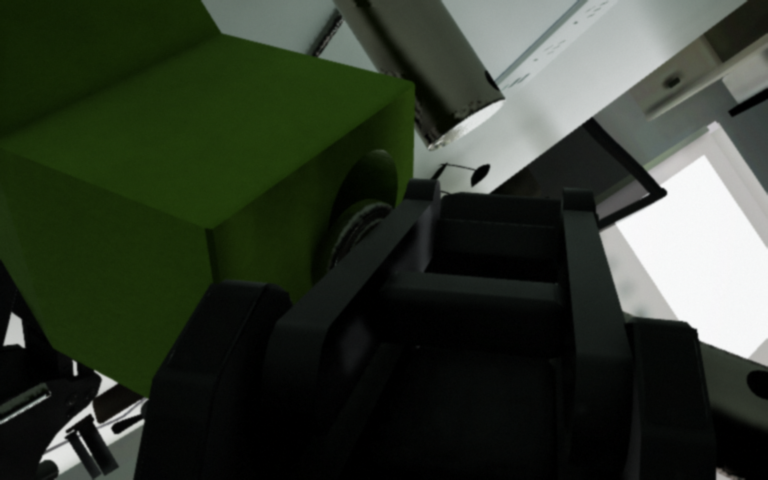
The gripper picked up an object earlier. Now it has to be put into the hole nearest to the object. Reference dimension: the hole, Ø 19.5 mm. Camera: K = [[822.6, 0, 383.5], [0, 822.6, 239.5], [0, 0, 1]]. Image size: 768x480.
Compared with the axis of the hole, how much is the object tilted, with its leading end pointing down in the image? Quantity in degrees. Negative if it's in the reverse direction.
-2

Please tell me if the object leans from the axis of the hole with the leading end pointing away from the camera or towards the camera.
away

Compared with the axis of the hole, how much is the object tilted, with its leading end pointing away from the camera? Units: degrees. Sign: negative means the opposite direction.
4

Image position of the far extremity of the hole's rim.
x=390, y=223

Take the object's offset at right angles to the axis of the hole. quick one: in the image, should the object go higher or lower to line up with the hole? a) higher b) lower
a

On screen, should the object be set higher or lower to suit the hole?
higher

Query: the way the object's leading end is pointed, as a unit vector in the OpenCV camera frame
[-0.81, -0.32, 0.50]

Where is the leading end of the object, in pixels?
x=351, y=255

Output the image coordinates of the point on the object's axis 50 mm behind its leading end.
x=680, y=393

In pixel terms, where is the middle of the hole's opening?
x=364, y=212

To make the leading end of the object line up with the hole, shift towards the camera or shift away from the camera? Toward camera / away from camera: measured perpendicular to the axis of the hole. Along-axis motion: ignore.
away

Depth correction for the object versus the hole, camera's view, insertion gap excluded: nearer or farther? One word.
farther

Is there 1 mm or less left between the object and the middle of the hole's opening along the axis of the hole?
yes

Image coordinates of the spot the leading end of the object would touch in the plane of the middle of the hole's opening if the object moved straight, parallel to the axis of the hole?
x=346, y=253
